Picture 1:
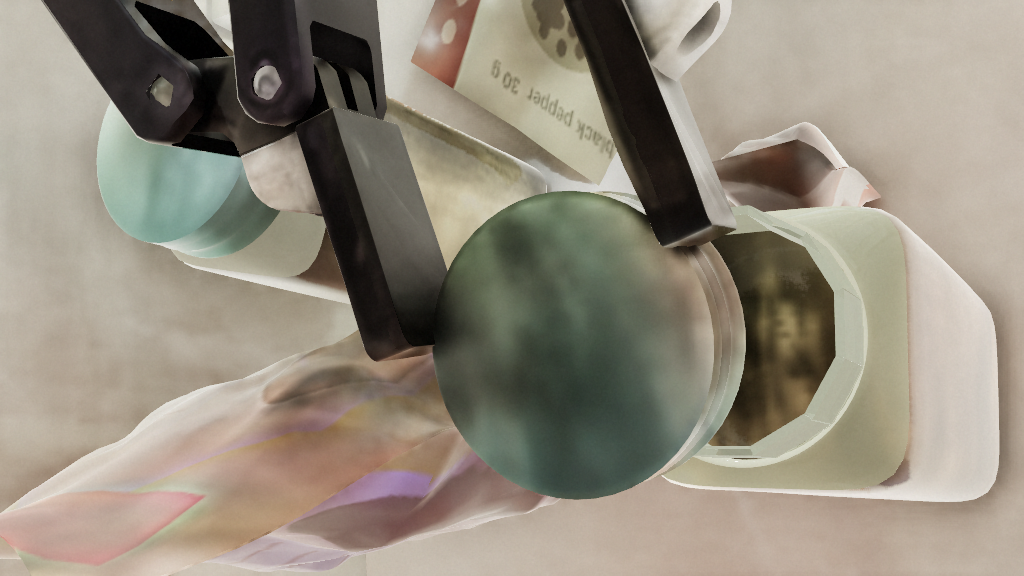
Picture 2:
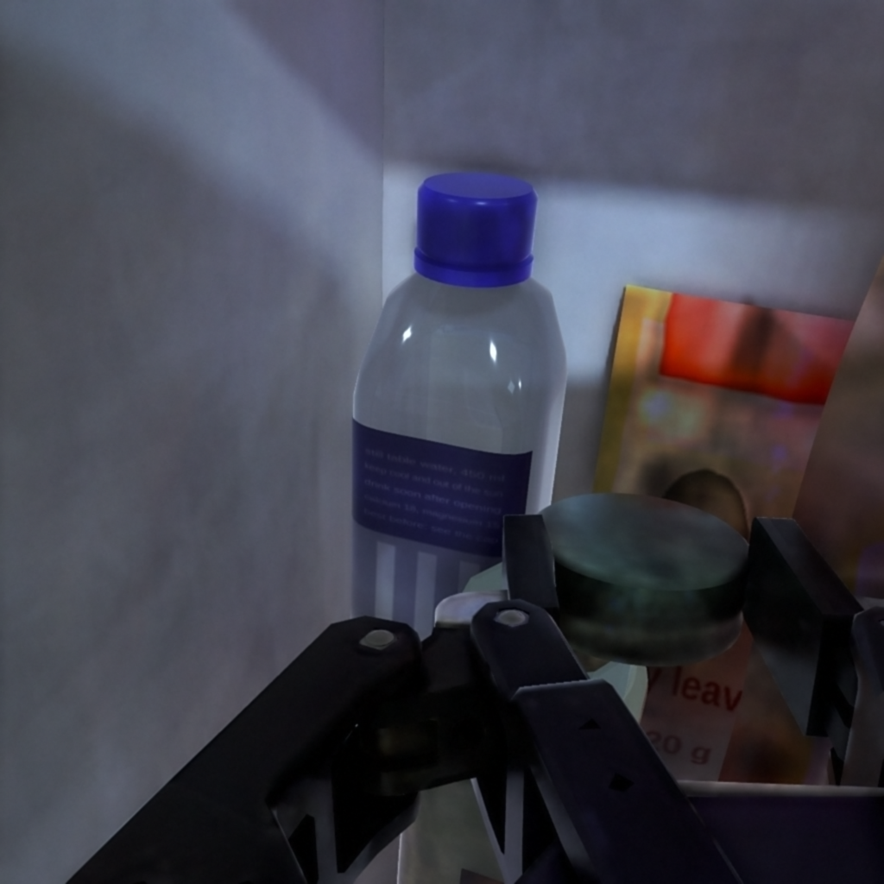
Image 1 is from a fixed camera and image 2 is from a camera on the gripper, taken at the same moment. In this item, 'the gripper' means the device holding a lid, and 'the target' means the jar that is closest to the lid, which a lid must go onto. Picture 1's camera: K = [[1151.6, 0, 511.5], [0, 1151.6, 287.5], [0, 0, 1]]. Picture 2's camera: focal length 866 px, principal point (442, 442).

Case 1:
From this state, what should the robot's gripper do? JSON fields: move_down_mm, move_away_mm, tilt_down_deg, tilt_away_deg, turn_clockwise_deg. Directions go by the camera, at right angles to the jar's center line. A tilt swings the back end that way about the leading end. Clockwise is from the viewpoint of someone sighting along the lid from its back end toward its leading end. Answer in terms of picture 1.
{"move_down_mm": -6.7, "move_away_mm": -14.6, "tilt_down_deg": -8, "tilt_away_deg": 7, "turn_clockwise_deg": 0}
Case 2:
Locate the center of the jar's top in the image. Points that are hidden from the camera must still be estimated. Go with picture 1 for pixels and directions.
(718, 329)
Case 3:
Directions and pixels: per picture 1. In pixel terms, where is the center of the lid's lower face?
(604, 338)
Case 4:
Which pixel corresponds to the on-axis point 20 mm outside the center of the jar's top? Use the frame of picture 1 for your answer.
(670, 311)
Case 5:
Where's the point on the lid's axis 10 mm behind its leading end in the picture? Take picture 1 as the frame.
(580, 341)
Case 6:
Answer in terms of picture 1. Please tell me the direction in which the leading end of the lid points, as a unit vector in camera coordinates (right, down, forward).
[0.43, -0.02, 0.90]
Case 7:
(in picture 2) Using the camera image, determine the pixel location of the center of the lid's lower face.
(628, 605)
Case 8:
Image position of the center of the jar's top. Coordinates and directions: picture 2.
(547, 613)
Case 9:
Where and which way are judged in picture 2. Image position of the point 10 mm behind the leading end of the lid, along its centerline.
(634, 560)
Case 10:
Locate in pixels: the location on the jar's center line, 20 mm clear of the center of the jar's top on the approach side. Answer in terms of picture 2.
(557, 536)
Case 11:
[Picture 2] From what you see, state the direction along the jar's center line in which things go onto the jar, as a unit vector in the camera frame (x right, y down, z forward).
[-0.04, 0.87, 0.49]
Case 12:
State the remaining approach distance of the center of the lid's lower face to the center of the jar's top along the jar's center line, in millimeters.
6.7 mm
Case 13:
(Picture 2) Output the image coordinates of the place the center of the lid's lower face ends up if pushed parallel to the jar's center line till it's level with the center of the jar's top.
(623, 630)
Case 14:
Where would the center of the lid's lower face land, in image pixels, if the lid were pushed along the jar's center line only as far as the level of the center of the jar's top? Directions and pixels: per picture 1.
(622, 343)
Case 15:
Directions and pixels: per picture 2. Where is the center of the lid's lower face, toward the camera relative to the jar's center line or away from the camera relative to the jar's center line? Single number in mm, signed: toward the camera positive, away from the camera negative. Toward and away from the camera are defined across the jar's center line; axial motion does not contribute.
0.5
